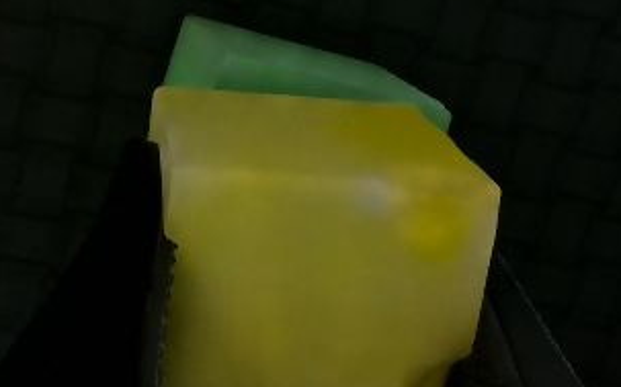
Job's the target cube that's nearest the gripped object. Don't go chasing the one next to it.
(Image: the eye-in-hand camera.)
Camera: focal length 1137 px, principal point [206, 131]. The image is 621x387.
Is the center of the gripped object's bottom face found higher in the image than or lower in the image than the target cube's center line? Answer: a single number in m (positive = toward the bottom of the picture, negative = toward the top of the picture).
0.0006
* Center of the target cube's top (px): [306, 196]

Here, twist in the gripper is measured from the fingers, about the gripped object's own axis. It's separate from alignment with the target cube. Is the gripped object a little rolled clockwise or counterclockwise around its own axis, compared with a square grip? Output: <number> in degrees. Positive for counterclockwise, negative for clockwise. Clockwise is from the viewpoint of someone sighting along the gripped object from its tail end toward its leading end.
11
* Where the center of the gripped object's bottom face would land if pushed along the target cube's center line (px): [266, 202]
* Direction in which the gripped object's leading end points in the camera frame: [-0.08, -0.28, 0.96]
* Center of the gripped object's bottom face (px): [272, 211]

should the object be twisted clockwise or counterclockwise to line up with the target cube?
clockwise

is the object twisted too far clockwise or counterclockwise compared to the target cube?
counterclockwise

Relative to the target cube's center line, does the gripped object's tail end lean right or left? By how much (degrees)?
Left, 4°

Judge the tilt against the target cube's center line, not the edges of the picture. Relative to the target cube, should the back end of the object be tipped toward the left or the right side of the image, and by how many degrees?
Toward the right side, 4 degrees
